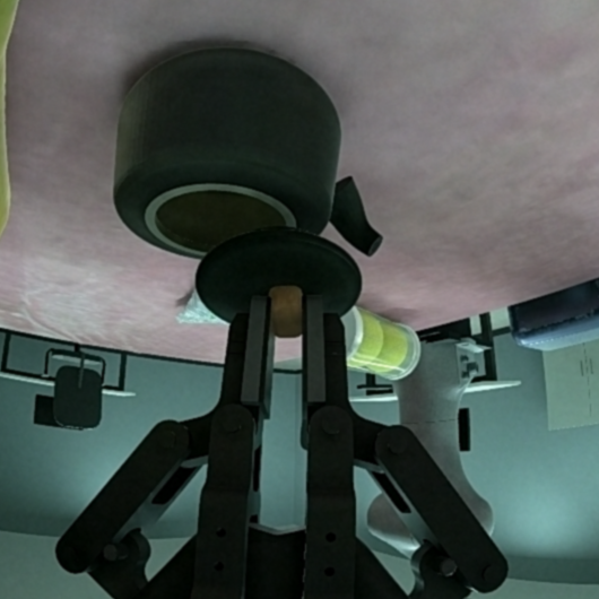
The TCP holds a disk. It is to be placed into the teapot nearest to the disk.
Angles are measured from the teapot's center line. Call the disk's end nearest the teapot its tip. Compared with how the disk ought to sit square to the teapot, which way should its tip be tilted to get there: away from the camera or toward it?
Toward it
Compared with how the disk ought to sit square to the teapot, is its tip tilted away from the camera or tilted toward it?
Away from the camera
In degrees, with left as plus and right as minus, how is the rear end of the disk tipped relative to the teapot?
+2°
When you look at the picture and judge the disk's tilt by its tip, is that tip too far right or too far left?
The tip is too far right.
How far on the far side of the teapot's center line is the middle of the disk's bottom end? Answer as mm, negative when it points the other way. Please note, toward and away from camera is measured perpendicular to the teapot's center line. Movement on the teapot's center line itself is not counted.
4.0
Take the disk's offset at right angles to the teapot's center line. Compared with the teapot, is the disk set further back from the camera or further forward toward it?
Further back
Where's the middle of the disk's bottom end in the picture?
[278, 264]
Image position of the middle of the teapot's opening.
[220, 227]
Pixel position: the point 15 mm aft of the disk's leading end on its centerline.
[278, 297]
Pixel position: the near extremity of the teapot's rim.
[216, 190]
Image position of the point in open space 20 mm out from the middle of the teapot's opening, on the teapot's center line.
[216, 276]
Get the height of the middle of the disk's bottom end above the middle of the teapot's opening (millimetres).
12.7
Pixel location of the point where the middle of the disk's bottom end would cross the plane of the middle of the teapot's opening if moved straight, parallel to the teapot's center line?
[279, 235]
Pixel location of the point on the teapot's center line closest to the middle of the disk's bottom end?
[217, 258]
